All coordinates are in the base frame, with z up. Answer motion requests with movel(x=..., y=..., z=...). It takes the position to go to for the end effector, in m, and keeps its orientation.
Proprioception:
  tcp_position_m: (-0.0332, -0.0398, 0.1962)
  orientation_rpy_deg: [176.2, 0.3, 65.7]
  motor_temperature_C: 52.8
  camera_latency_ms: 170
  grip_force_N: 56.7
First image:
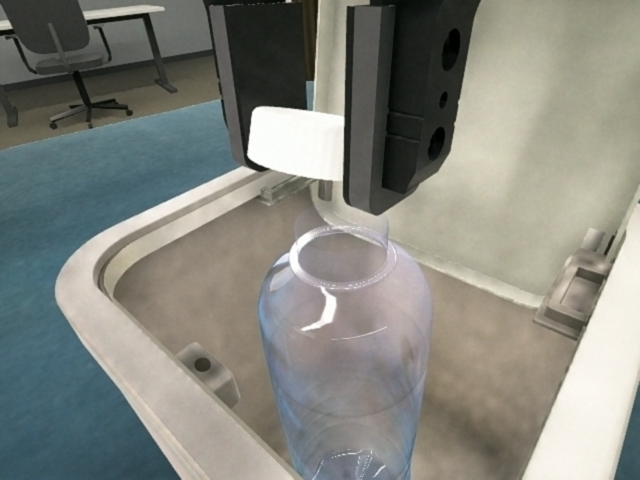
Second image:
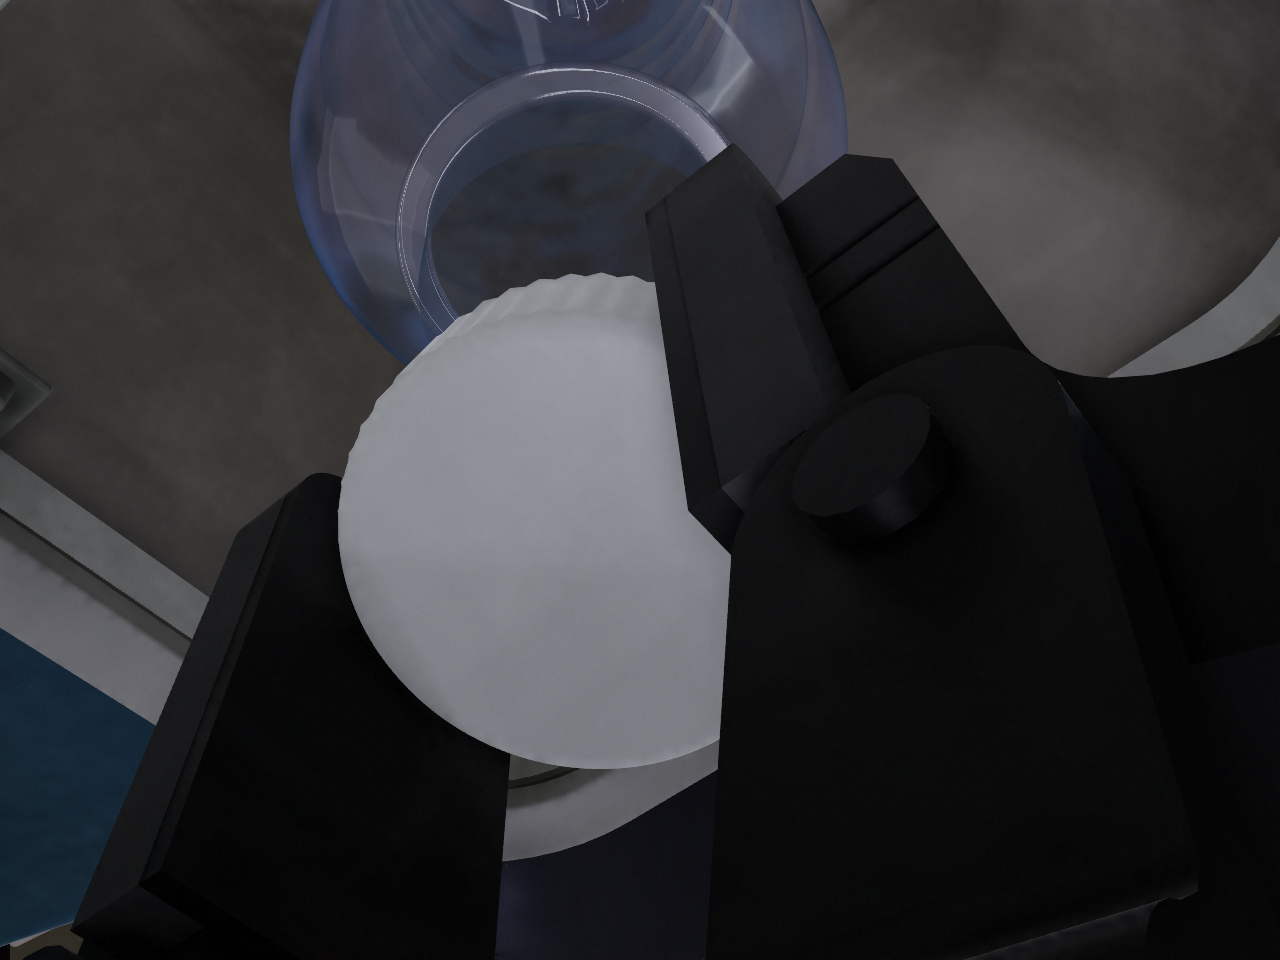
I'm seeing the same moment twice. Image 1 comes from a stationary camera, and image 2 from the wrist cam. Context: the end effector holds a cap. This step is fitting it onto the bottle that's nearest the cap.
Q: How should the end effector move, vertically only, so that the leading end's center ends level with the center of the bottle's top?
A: movel(x=-0.0332, y=-0.0398, z=0.1681)

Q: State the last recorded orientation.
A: [176.2, 0.3, 65.7]

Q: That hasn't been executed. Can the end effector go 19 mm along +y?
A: movel(x=-0.0332, y=-0.0208, z=0.1962)
